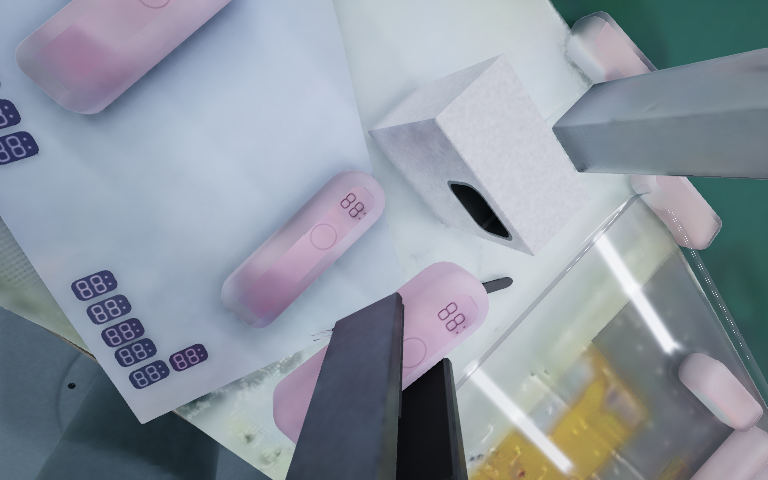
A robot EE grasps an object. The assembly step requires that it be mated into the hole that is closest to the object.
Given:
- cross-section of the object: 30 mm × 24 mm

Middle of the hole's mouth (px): (478, 210)
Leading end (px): (475, 279)

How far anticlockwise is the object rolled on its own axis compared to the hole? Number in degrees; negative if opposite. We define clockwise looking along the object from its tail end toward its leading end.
-1
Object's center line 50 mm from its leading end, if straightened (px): (390, 365)
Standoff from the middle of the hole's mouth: 23.7 mm
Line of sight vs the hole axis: 72°
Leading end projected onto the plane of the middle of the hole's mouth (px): (513, 240)

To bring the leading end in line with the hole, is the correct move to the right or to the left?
Left

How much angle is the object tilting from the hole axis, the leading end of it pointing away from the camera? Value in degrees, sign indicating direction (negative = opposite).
0
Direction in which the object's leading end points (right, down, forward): [0.79, -0.61, 0.07]

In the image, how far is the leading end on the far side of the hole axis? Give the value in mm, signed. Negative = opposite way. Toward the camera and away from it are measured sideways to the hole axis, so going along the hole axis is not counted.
-2.2
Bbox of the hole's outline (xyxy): [450, 183, 508, 237]

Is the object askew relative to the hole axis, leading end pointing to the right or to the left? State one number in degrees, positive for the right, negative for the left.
7

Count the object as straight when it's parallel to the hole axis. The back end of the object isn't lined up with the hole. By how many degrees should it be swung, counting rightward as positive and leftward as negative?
+7°

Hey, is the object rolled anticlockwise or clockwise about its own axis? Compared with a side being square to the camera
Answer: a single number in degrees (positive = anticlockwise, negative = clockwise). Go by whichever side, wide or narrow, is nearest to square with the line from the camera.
-34
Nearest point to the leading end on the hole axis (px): (441, 247)
